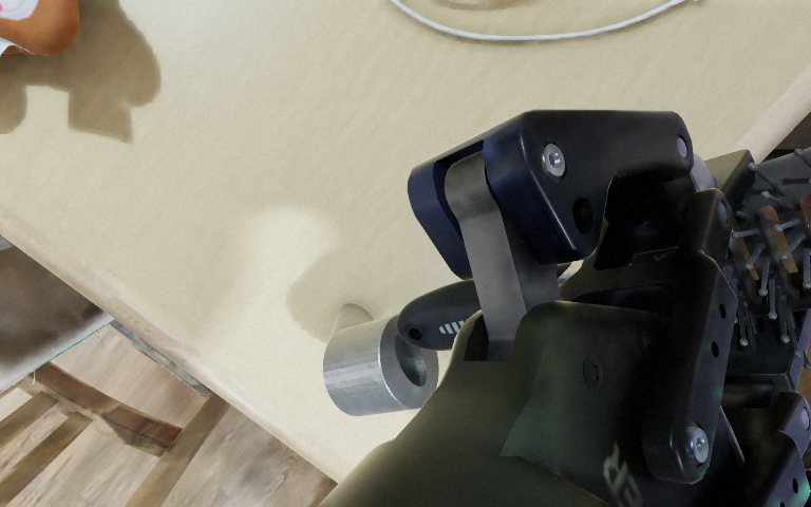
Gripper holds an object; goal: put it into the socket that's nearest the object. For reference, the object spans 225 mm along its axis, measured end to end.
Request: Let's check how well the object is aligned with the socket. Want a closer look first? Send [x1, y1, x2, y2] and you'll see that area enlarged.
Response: [340, 210, 540, 410]
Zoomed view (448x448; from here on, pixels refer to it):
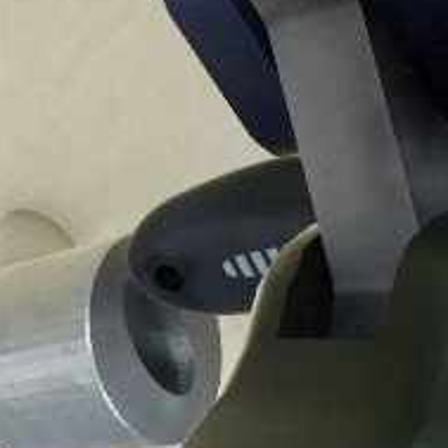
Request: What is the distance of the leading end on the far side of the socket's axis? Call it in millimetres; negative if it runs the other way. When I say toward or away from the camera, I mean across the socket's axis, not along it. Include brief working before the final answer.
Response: Leading end at (134,271), socket at (159,335)
Gap along the axis ≈ 2.6 mm
Pushed straight in, it lands at (125,273)
Its miss has a component of 20.4 px closer to the camera
Scale that way ≈ 2.95 px/mm
Offset = 20.4 / 2.95 = 6.9 mm
Answer: -6.9
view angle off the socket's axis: 52°
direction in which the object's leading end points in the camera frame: [-0.74, 0.28, 0.61]
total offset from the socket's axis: 15.7 mm
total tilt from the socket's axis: 2°
